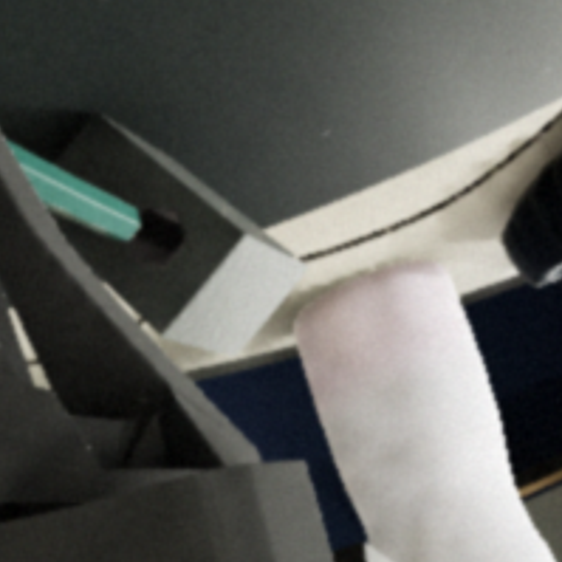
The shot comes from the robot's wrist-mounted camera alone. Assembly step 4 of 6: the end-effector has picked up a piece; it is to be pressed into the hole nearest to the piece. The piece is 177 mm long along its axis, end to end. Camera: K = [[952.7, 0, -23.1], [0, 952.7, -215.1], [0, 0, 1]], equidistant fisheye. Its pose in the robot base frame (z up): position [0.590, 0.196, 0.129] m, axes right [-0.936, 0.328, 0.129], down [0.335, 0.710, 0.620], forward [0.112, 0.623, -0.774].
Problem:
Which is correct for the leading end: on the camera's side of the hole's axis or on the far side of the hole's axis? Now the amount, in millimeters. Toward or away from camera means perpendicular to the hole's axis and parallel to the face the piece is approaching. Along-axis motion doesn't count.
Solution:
far side, 1.9 mm

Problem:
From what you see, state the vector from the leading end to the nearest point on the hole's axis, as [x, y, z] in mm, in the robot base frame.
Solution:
[-1.5, -0.5, 1.1]

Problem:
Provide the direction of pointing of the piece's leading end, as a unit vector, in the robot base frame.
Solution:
[-0.31, 0.95, 0.00]

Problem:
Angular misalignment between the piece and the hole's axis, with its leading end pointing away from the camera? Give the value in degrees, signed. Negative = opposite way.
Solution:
0
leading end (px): (126, 224)
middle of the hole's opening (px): (155, 236)
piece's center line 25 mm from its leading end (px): (56, 190)
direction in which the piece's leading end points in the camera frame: [0.60, 0.57, 0.56]
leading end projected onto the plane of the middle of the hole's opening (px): (148, 234)
